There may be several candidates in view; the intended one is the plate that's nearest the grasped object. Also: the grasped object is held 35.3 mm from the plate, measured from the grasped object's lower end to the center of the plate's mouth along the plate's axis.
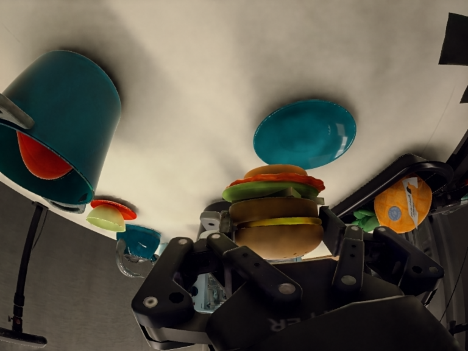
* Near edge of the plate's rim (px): [302, 104]
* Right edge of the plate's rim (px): [353, 135]
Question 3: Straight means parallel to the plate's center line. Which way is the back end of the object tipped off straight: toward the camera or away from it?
The back end is tipped away from the camera.
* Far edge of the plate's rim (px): [307, 168]
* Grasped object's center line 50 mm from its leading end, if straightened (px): [280, 234]
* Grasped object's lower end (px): [275, 174]
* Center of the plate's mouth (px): [305, 142]
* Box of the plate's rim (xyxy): [256, 103, 353, 169]
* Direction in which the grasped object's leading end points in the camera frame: [0.00, -0.95, 0.32]
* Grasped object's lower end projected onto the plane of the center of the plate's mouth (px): [271, 141]
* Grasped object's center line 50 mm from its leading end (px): [278, 237]
